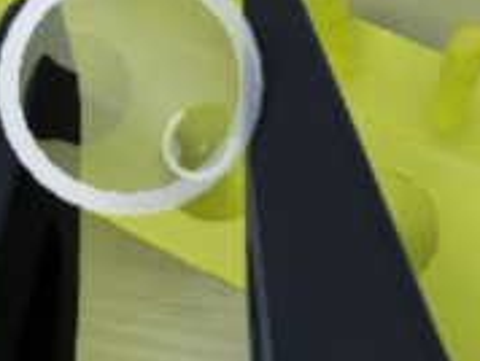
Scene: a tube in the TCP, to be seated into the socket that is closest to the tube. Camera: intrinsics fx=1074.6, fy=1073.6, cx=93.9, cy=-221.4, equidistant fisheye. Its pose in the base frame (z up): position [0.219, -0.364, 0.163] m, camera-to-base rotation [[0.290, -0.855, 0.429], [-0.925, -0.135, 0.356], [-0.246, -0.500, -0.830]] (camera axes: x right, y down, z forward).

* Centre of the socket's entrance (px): [219, 161]
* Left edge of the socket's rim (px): [157, 165]
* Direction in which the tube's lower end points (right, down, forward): [0.13, 0.35, 0.93]
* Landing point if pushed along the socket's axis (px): [210, 151]
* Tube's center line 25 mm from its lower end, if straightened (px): [177, 110]
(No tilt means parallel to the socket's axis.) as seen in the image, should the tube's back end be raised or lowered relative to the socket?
it should be raised.
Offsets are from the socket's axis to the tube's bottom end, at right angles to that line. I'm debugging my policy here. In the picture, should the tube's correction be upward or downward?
Downward
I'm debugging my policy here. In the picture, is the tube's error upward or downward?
Upward
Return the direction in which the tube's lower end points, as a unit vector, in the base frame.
[0.13, 0.17, -0.98]
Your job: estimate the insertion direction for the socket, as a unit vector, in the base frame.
[0.00, 0.00, -1.00]
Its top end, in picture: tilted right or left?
right
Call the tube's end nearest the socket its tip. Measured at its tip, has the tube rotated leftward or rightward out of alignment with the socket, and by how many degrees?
Leftward, 7°
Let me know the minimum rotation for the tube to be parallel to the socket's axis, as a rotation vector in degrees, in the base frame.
[-10, 8, 0]
